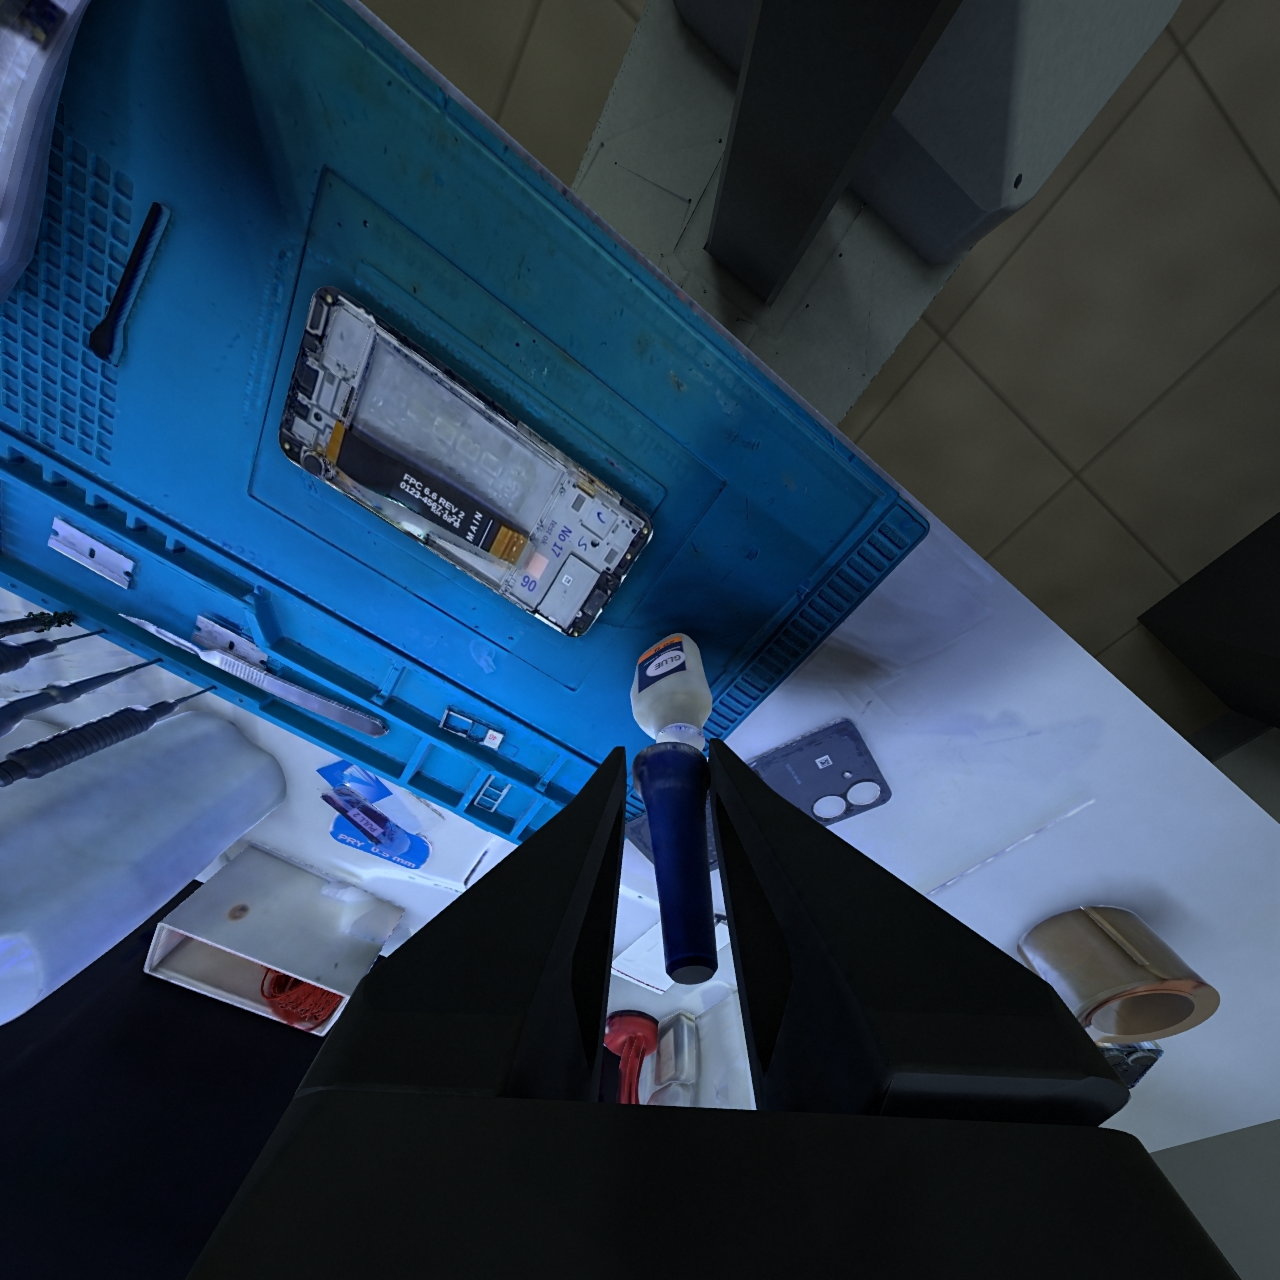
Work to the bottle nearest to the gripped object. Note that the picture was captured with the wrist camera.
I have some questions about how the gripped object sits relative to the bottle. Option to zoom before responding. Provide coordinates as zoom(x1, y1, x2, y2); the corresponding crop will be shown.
zoom(360, 620, 850, 1110)
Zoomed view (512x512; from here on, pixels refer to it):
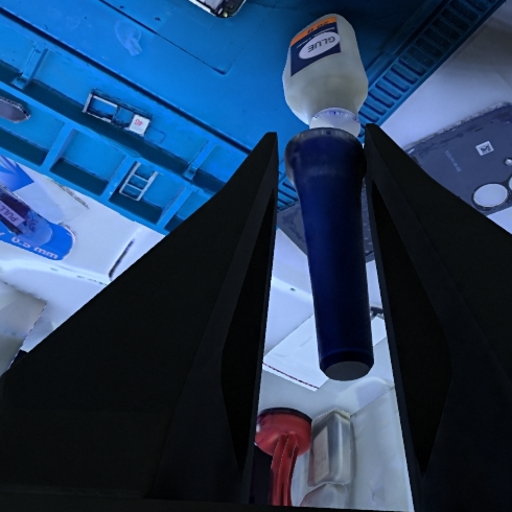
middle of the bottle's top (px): [334, 127]
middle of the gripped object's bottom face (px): [323, 153]
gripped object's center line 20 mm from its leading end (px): [331, 219]
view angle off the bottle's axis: 38 degrees
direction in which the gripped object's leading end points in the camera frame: [-0.02, -0.48, 0.88]
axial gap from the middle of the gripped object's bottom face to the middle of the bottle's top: 23.9 mm
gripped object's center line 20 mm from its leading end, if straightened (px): [326, 212]
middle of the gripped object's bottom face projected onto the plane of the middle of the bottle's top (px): [321, 104]
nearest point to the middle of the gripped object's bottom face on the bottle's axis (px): [339, 180]
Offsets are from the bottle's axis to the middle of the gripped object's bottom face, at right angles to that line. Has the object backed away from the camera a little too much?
No
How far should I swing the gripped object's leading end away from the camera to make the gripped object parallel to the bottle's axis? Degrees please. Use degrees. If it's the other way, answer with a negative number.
6
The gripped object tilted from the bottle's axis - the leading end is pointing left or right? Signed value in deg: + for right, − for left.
-3
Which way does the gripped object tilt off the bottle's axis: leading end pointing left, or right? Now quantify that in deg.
3 degrees left
